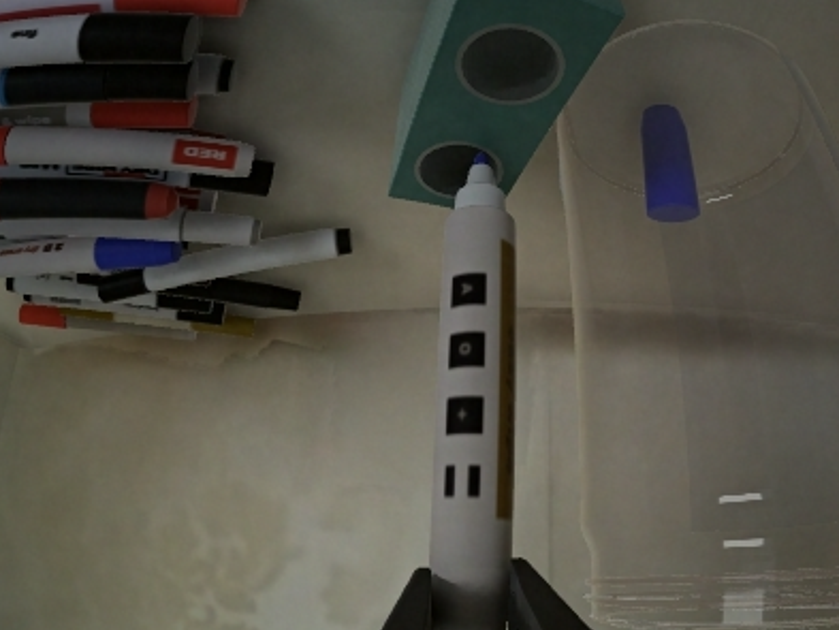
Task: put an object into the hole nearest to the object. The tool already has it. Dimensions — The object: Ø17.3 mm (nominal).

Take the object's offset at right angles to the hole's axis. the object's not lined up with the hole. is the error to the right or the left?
to the right
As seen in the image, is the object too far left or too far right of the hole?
Too far right
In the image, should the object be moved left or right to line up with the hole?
Left
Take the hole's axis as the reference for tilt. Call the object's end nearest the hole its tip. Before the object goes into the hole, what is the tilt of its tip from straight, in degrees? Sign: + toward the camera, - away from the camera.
+4°
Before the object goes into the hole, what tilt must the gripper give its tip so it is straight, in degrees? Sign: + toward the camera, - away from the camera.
-4°
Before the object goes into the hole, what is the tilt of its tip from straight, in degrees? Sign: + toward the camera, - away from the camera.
+4°
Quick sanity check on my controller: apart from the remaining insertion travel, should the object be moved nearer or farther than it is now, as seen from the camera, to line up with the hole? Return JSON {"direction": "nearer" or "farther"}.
{"direction": "farther"}
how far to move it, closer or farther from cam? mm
farther, 7.8 mm
